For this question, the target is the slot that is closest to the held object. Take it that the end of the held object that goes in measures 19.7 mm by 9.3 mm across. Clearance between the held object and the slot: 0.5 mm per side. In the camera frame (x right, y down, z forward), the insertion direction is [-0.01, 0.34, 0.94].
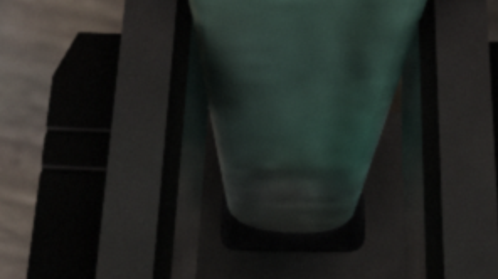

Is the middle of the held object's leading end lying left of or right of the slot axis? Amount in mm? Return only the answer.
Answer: 0 mm

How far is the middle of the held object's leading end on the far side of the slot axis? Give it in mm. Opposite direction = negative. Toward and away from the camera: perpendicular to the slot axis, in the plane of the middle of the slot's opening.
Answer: +2

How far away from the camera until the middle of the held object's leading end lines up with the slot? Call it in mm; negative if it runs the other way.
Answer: -2

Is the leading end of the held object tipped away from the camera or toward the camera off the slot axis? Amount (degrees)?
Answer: 0°

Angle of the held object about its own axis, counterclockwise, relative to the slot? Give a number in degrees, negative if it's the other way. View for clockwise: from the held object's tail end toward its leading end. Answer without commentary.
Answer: -1
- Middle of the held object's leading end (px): [292, 205]
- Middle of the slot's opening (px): [292, 217]
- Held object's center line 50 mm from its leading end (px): [302, 51]
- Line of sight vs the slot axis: 19°
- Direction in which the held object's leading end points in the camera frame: [-0.03, 0.34, 0.94]
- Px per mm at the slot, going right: 7.0

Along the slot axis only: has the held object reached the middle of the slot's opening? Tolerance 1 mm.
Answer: Yes
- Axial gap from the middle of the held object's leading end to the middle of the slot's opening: 0 mm
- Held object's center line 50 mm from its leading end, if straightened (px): [295, 52]
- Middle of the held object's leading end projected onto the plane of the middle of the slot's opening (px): [292, 206]
